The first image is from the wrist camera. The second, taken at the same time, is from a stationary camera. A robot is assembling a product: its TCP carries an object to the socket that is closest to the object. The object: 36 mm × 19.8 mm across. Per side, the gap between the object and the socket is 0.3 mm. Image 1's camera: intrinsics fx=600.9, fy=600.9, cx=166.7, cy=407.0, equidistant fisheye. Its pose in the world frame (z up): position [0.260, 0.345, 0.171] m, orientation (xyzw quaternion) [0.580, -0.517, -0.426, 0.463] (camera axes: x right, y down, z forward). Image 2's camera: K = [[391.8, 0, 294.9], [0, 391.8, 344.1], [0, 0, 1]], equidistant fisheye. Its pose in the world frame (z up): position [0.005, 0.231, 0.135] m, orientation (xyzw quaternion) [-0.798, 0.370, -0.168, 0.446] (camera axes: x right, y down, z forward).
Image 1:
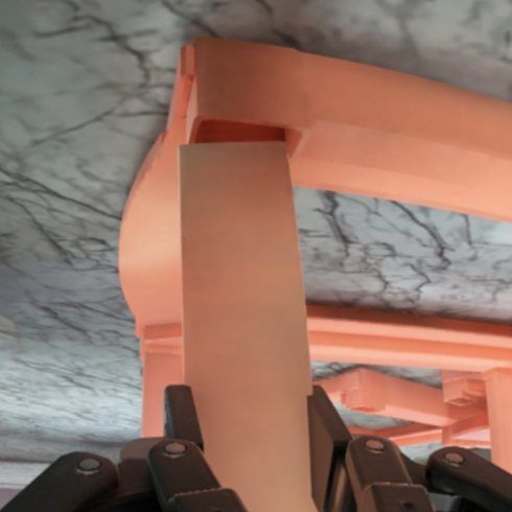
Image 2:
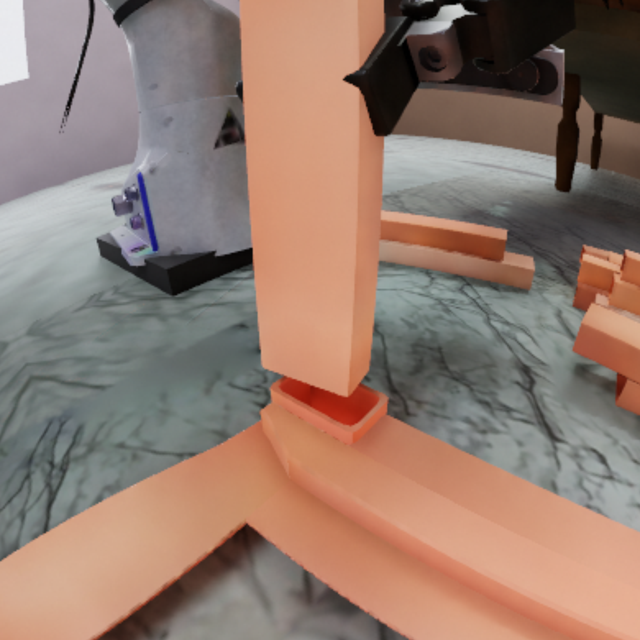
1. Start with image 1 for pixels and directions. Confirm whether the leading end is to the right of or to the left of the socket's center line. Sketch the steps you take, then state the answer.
Leading end at (232, 159), socket at (247, 141)
Gap along the axis ≈ 9.3 mm
Pushed straight in, it lands at (231, 139)
Its miss has a component of 16.1 px left
Scale that way ≈ 2.86 px/mm
Offset = 16.1 / 2.86 = 5.6 mm
Answer: left
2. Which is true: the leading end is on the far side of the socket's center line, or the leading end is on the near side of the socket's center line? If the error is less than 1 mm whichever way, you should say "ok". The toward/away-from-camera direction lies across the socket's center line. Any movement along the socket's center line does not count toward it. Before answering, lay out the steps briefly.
Image 1: leading end at (232, 159), socket at (247, 141)
Image 2: leading end at (315, 367), socket at (328, 392)
Let g be the gap along the axis, d the offset away from image 1's camera, and s the offset to the right in image 1
s ≈ -5.6 mm
In image 1 it looks 6.4 mm out along the axis: 0.8 g + 0.61 d + 0.01 s = 6.4
In image 2 it looks 9.5 mm out along the axis: 0.76 g - 0.59 d - 0.28 s = 9.5
Solving: g = 9.2 mm, d = -1.5 mm
Answer: near side
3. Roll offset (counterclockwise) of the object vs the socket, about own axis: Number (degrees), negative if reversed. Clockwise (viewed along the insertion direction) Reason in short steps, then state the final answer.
Across its leading end, its midline runs from (179, 162) to (284, 159)
Matched to the socket, that would run from (179, 156) to (282, 164)
So it's rolled about 11° counterclockwise
Answer: 11
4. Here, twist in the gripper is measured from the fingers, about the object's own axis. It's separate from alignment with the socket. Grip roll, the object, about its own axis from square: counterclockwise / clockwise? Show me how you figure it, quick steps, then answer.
Across its leading end, its midline runs from (179, 162) to (284, 159)
Square in the fingers, that would run from (179, 157) to (283, 163)
So it's rolled about 8° counterclockwise
Answer: counterclockwise
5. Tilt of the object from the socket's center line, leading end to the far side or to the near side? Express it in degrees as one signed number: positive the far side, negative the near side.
1
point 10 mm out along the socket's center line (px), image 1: (248, 163)
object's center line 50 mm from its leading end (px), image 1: (241, 291)
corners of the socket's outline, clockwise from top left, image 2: (274, 387), (308, 362), (384, 397), (352, 429)
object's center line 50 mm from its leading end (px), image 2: (315, 234)
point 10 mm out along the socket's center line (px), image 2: (327, 371)
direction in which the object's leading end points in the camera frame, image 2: [0.02, 0.84, 0.54]
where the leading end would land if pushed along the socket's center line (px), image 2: (316, 386)
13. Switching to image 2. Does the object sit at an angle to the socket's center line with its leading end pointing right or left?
left
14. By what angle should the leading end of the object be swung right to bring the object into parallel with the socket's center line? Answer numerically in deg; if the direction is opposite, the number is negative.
2
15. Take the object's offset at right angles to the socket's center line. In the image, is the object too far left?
Yes
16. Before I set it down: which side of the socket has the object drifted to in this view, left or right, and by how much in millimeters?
Left, 4.4 millimeters
